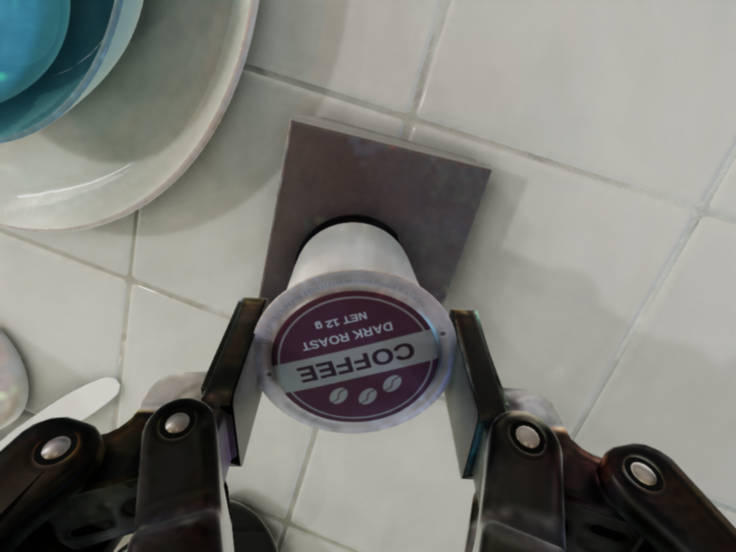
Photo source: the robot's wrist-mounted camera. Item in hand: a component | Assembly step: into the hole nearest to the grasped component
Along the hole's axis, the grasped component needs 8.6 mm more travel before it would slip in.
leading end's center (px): (352, 272)
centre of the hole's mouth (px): (351, 269)
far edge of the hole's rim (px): (365, 315)
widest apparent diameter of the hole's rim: 113 px
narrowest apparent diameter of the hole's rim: 102 px
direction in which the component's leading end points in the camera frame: [-0.04, -0.48, 0.87]
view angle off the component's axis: 29°
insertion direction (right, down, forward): [-0.15, -0.43, 0.89]
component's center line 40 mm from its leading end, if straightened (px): (371, 338)
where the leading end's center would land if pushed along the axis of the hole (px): (350, 262)

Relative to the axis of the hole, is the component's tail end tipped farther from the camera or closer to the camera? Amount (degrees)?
farther, 2°

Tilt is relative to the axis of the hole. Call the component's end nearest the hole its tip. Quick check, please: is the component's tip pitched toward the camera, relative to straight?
Yes

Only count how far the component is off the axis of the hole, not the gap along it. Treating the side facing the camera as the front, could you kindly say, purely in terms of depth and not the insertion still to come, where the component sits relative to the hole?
In front of it

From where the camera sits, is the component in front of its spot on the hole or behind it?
in front
